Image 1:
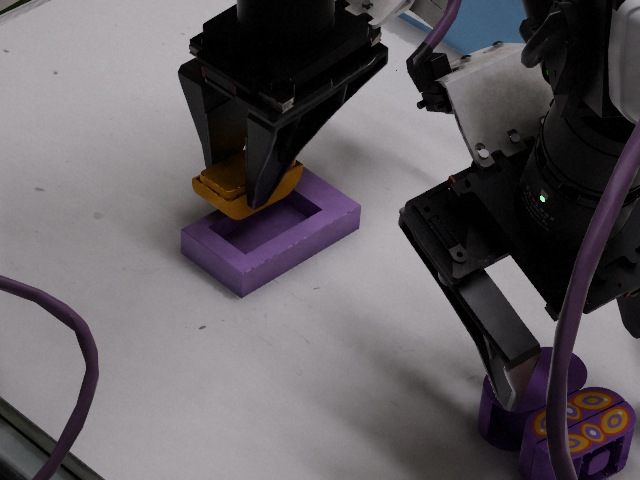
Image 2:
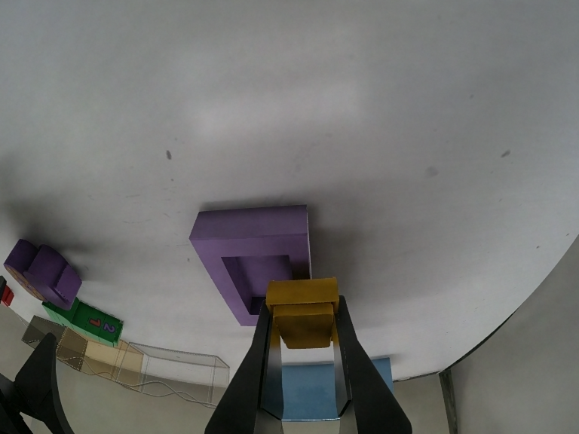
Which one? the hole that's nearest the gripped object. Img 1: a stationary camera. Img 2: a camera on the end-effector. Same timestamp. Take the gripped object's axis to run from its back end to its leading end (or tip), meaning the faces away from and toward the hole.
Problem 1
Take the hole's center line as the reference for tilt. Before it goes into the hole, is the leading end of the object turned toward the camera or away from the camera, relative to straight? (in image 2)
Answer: toward
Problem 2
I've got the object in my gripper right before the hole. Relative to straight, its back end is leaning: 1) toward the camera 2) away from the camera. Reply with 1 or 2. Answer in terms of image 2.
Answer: 2
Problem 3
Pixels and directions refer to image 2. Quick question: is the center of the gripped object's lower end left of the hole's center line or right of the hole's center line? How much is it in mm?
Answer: right, 22.8 mm
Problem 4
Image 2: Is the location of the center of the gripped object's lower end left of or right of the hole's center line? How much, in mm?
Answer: right, 22.8 mm
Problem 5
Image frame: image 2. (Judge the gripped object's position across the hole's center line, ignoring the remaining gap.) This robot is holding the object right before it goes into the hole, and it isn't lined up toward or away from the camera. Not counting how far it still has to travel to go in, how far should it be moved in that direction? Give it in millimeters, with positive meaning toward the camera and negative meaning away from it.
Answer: +1.5 mm
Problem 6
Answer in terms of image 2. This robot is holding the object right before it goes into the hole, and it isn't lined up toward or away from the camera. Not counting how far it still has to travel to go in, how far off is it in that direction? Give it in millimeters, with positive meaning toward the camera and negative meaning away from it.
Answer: -1.5 mm
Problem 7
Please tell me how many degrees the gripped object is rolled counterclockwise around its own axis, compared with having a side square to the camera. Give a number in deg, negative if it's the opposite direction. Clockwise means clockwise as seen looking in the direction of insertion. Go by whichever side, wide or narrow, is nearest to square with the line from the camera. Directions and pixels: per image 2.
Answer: 2.6
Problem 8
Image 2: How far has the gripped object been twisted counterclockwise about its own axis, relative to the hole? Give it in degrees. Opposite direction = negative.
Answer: 0.4
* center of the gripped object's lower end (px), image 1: (246, 196)
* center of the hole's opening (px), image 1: (265, 218)
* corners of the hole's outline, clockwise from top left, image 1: (207, 227), (285, 183), (322, 209), (245, 254)
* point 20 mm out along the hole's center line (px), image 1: (267, 192)
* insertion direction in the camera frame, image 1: [-0.06, 0.76, 0.65]
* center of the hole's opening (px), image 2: (265, 290)
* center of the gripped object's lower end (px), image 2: (305, 295)
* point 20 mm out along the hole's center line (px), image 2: (262, 322)
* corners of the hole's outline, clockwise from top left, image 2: (220, 256), (288, 254), (298, 314), (249, 314)
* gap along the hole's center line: 1.3 mm
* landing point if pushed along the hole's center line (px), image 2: (305, 293)
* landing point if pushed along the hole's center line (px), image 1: (246, 197)
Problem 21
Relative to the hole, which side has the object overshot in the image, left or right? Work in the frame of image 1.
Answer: Left
